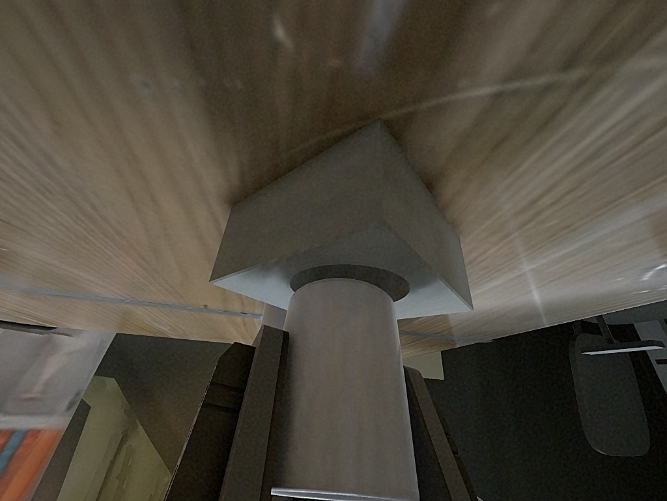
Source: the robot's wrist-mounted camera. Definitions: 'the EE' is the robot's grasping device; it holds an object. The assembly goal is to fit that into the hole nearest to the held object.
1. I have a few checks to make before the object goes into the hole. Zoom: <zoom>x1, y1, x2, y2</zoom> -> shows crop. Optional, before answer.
<zoom>100, 91, 510, 501</zoom>
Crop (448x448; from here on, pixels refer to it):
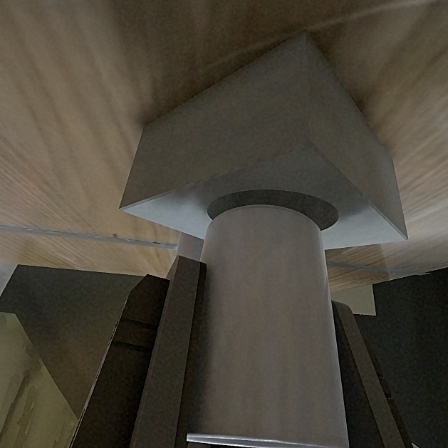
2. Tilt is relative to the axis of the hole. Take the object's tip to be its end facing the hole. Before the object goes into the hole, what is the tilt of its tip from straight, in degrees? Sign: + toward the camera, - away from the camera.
-16°
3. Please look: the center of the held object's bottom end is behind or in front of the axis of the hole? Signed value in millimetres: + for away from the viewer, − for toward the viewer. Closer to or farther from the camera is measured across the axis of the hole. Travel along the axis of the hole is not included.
-0.5
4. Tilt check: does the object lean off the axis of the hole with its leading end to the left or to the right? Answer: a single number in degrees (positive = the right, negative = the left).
-1
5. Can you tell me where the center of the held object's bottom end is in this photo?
(263, 240)
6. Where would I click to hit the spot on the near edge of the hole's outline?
(273, 189)
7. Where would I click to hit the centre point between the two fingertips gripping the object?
(253, 322)
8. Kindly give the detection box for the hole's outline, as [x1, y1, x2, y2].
[207, 189, 338, 236]
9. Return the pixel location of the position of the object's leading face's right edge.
(321, 242)
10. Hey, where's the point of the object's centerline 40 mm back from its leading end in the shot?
(256, 418)
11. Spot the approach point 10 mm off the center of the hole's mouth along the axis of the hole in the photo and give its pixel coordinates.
(270, 250)
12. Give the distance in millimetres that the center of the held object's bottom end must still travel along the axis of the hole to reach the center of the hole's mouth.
7.2 mm
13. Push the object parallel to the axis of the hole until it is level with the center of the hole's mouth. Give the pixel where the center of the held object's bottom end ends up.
(264, 216)
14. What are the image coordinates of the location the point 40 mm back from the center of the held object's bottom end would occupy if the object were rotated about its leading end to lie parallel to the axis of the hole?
(255, 413)
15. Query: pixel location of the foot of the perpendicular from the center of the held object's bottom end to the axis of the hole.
(271, 241)
